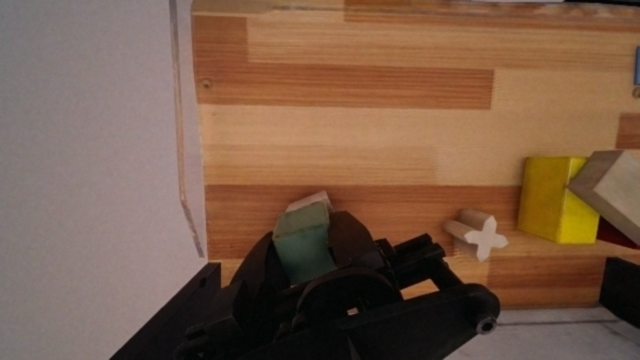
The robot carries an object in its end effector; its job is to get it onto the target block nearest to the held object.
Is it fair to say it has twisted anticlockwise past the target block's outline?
No
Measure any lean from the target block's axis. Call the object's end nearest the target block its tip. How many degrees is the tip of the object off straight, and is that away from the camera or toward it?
9°, toward the camera
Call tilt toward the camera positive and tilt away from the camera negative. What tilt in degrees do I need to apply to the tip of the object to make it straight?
-9°
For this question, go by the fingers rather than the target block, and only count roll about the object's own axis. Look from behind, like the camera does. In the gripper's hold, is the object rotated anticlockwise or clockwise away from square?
It's rotated clockwise by 8 degrees.
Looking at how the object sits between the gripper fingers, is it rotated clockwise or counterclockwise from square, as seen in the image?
Clockwise
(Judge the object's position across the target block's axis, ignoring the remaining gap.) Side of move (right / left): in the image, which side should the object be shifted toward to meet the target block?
Right
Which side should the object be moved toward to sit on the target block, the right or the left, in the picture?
right
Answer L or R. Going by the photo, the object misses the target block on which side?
L
